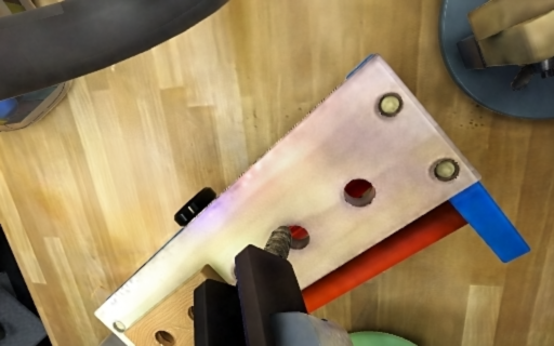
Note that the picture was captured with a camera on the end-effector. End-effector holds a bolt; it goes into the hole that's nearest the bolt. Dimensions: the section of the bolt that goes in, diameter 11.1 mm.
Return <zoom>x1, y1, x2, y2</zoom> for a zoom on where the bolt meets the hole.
<zoom>230, 170, 340, 280</zoom>
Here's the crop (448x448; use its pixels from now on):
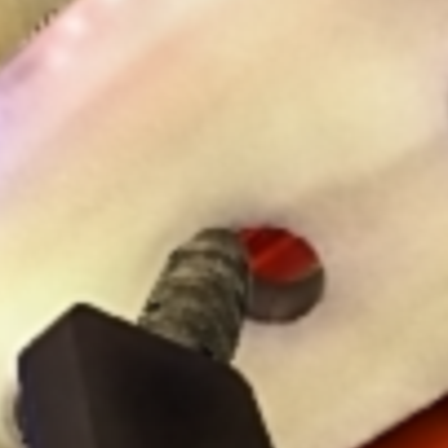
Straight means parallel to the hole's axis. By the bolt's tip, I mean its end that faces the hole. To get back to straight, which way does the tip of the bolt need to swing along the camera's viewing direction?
Toward the camera
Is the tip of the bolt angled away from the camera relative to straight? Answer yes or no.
yes
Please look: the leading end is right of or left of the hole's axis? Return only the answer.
Left
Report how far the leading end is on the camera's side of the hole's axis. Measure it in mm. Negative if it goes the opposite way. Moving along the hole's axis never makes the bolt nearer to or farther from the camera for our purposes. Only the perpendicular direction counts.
1.2
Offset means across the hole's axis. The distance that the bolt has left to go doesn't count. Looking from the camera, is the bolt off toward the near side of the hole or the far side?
Near side
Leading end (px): [218, 255]
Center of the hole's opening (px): [269, 277]
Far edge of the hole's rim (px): [253, 321]
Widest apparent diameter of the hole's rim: 111 px
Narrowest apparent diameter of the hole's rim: 93 px
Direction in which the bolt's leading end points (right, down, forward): [0.20, -0.23, 0.95]
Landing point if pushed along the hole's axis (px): [220, 251]
